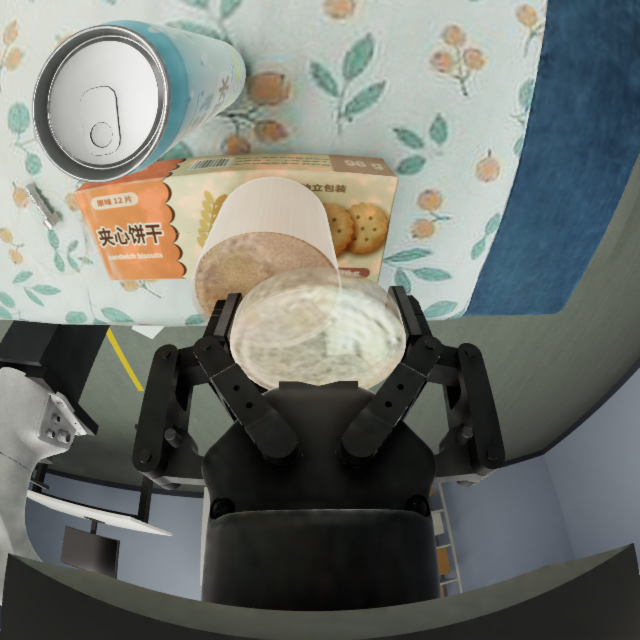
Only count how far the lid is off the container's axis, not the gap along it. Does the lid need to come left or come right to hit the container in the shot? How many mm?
Left, 25.5 mm
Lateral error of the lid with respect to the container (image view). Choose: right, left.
Right
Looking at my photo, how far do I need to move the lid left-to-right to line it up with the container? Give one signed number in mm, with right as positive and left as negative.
-25.5 mm
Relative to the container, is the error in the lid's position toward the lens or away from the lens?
Away from the lens
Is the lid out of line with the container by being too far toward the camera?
No
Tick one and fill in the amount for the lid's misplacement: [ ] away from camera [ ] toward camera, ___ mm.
Away from camera, 7.3 mm
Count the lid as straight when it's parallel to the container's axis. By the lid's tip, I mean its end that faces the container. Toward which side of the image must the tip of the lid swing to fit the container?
Left
